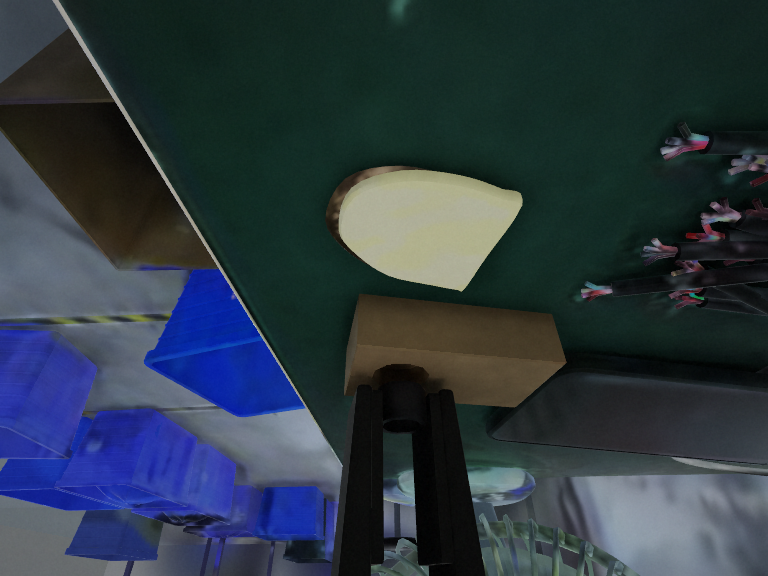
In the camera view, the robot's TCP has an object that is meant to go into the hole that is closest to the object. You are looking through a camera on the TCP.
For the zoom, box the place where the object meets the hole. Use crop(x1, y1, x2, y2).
crop(340, 330, 460, 450)
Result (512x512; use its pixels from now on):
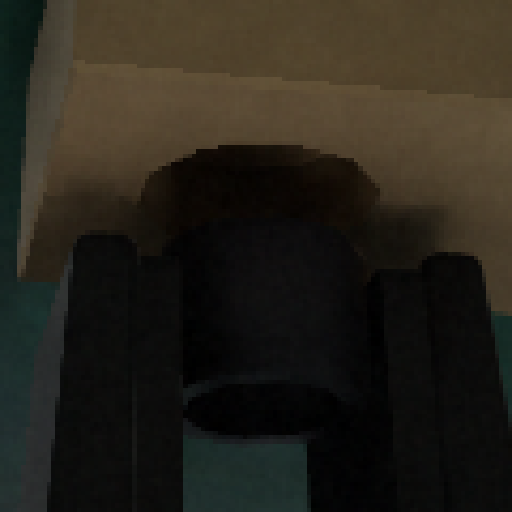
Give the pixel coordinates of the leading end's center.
[257, 258]
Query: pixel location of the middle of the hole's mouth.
[258, 199]
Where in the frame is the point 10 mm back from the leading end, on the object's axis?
[263, 399]
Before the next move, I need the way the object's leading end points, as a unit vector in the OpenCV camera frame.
[-0.02, -0.79, 0.61]
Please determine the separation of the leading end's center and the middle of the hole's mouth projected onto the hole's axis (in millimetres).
2.7 mm
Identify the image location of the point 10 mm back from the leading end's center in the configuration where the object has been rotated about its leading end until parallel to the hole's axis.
[261, 399]
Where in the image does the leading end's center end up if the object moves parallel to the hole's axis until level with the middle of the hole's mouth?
[256, 222]
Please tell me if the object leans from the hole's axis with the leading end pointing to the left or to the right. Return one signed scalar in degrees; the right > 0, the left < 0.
-1
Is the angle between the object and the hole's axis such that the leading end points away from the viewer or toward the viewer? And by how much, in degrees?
0°
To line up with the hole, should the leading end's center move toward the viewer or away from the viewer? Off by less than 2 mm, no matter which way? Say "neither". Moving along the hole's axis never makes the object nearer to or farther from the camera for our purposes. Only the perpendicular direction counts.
toward
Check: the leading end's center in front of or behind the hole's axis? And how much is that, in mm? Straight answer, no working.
behind, 3.9 mm
